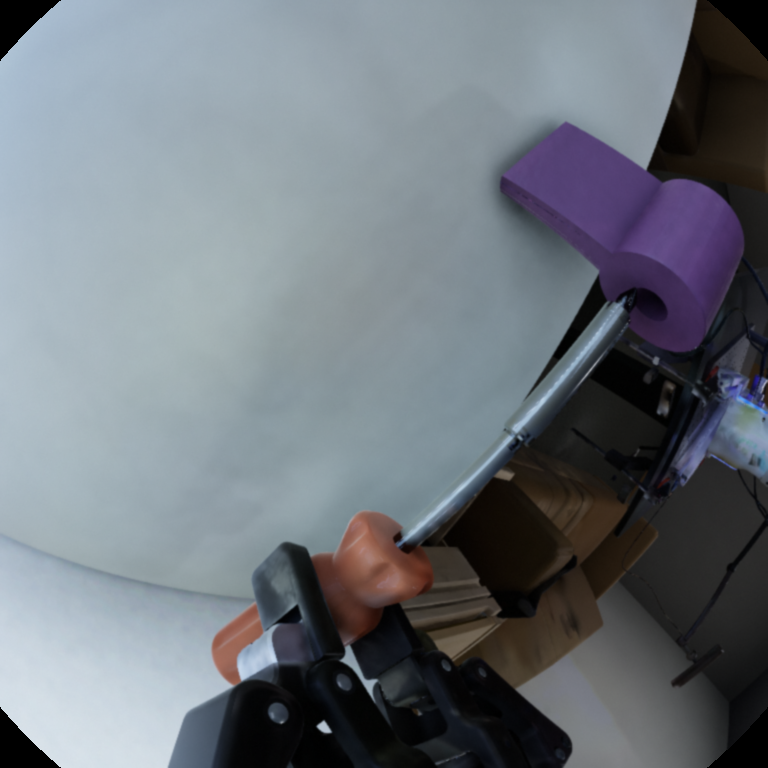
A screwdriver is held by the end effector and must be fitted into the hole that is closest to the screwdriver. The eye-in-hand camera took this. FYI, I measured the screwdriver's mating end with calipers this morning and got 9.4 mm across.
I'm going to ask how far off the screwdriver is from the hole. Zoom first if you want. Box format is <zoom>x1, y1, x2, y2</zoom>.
<zoom>550, 230, 680, 360</zoom>
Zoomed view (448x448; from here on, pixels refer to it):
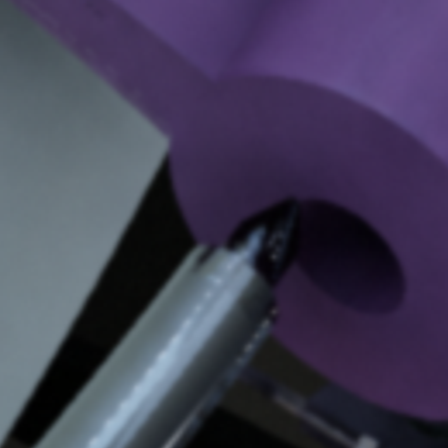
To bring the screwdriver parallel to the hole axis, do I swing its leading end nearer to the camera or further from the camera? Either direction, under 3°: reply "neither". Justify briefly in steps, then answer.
If it were straight, the screwdriver would be seen about 54° from end-on
It's seen about 55° from end-on
Its tail end leans 55 - 54 = 1° further from the camera, so its leading end points nearer to the camera
Answer: neither
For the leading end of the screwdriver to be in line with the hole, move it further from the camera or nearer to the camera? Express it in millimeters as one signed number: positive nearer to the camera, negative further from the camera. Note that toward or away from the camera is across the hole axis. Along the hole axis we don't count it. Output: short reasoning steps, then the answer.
Leading end at (295, 200), hole at (343, 258)
Gap along the axis ≈ 0.7 mm
Pushed straight in, it lands at (298, 195)
Its miss has a component of 19.3 px nearer to the camera
Scale that way ≈ 6.17 px/mm
Offset = 19.3 / 6.17 = 3.1 mm
Answer: -3.1
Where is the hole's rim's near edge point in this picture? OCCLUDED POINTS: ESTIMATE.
(369, 223)
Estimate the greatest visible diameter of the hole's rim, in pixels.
147 px
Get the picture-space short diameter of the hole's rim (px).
81 px
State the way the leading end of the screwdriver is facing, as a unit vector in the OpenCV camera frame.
[0.69, -0.72, -0.07]
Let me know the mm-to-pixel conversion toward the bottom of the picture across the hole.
10.9
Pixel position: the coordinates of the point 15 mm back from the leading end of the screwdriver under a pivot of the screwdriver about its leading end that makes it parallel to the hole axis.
(212, 315)
